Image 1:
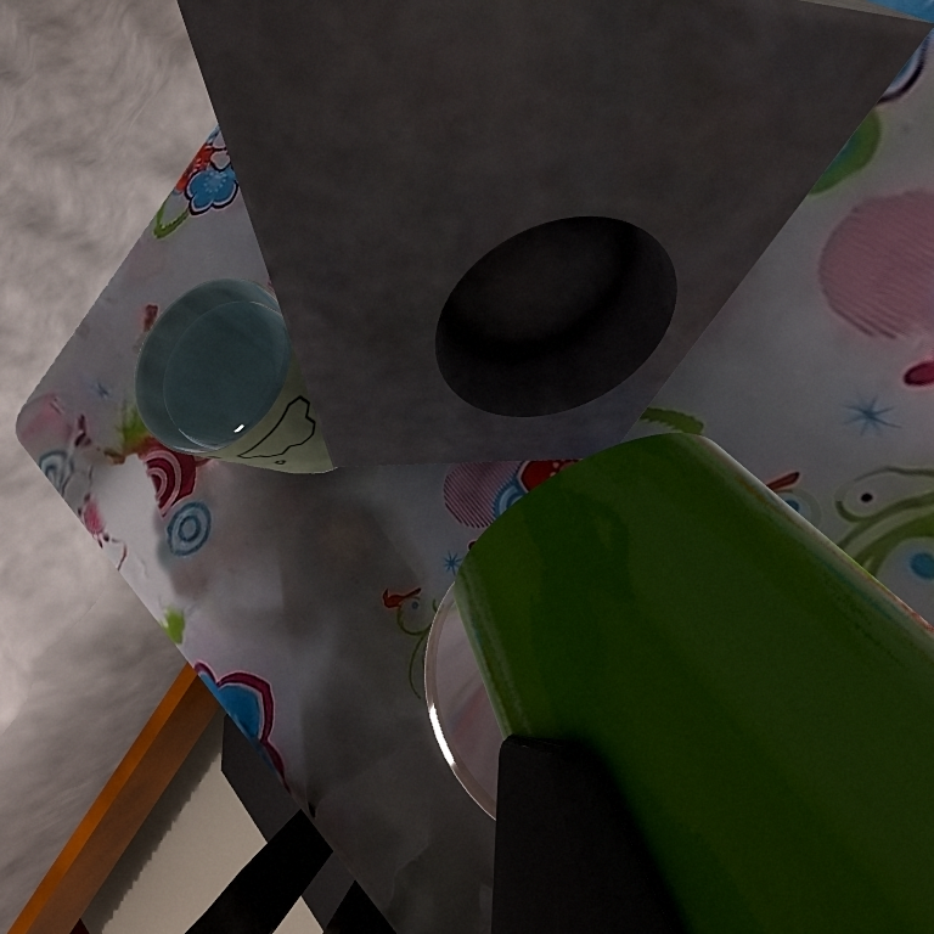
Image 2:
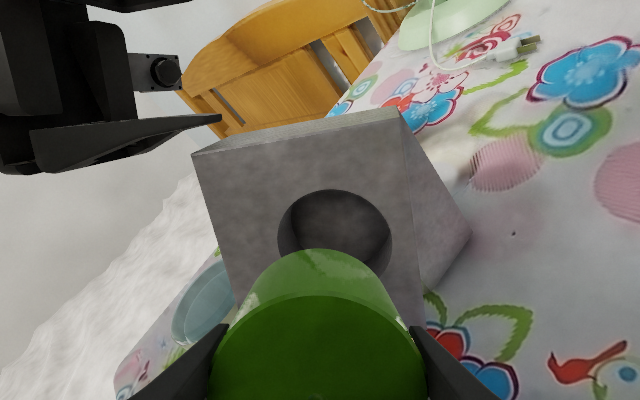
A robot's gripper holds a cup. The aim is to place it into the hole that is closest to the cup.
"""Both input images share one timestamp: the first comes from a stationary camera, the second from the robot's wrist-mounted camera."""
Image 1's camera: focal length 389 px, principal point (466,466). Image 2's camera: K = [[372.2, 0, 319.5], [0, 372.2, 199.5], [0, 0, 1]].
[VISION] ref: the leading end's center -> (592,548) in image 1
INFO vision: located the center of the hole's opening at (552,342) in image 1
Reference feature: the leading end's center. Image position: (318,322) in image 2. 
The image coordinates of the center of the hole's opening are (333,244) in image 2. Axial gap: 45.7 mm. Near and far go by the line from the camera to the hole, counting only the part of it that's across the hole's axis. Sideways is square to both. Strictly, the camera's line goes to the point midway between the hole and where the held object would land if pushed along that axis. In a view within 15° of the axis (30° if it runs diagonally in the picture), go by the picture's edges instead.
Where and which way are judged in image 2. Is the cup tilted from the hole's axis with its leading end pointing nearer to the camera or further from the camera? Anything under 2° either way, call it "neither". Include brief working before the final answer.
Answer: Leading end at (318,322)
30 mm back along its center line: (317,367)
If it were straight, that would be at (300,393)
The difference has a component of 25.3 px nearer to the camera
At about 2.82 px/mm, that's 25.3 / 2.82 = 9.0 mm
Its tail end leans asin(9.0 / 30) = 17° that way, so its leading end points further from the camera
Answer: further
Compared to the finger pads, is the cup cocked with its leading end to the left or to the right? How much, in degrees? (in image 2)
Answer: left, 1°
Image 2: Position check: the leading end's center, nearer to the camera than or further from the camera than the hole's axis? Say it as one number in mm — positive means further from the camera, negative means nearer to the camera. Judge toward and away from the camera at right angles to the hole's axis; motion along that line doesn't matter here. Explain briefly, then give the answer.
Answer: Image 2: leading end at (318,322), hole at (333,244)
Image 1: leading end at (592,548), hole at (552,342)
Let g be the gap along the axis, d the offset away from image 2's camera, and s the offset to the right in image 2
s ≈ 2.0 mm
In image 2 it looks 27.3 mm out along the axis: 0.46 g + 0.89 d - 0.01 s = 27.3
In image 1 it looks 36.0 mm out along the axis: 0.7 g + 0.42 d + 0.58 s = 36.0
Solving: g = 45.4 mm, d = 7.2 mm
Answer: 7.2
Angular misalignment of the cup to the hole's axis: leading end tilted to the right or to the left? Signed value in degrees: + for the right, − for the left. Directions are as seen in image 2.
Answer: -5
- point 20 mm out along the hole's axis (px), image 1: (574,410)
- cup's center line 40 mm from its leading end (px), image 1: (790,842)
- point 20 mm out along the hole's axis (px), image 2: (327,266)
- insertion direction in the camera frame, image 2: [0.16, -0.34, 0.93]
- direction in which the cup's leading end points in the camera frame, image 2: [0.00, -0.07, 1.00]
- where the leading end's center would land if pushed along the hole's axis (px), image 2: (334,258)
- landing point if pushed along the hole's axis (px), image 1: (539,366)
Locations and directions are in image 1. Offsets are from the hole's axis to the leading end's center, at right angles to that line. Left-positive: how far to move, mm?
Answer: -4.4 mm
